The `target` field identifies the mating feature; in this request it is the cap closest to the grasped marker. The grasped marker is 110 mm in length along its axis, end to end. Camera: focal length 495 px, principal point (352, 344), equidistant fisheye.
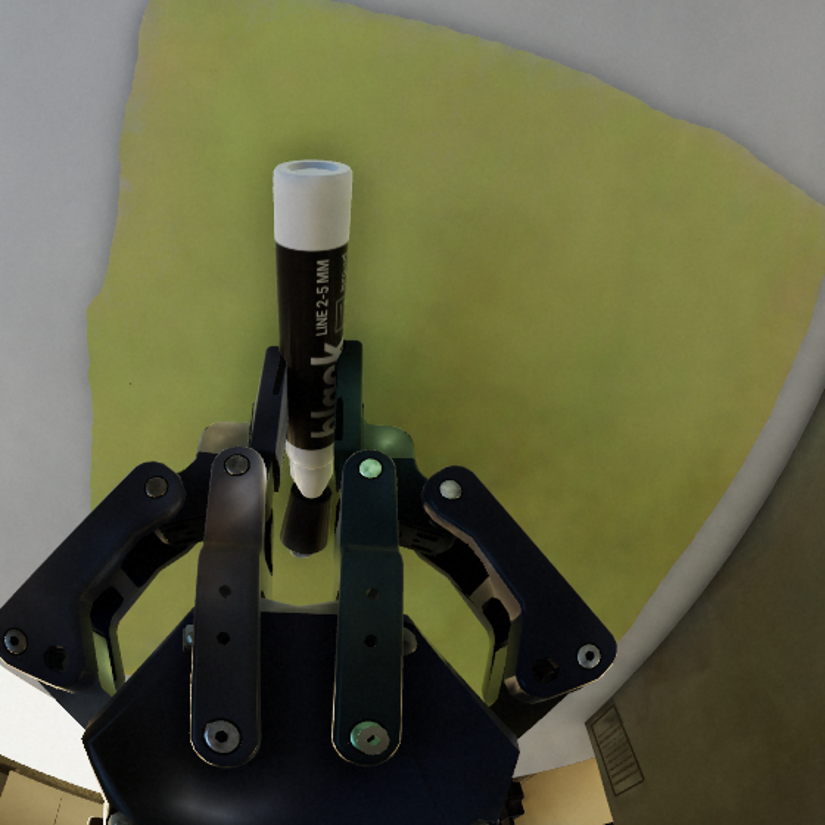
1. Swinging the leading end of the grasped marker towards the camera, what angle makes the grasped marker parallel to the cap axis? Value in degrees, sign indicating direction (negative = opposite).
14
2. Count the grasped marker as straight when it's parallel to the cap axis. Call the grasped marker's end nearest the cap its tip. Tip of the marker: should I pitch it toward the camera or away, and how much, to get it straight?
Toward, 14°
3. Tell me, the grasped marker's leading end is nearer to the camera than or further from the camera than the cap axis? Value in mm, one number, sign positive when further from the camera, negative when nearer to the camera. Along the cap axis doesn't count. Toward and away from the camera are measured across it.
-3.1
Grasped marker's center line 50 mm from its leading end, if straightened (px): (333, 359)
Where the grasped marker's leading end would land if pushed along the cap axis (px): (310, 496)
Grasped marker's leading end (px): (311, 489)
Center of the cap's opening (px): (311, 491)
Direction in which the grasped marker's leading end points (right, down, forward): [-0.05, 0.84, 0.54]
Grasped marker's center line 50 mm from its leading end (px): (311, 376)
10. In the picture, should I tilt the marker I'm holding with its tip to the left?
Yes
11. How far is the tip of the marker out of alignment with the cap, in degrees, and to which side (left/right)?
6 degrees, right
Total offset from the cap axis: 3.1 mm
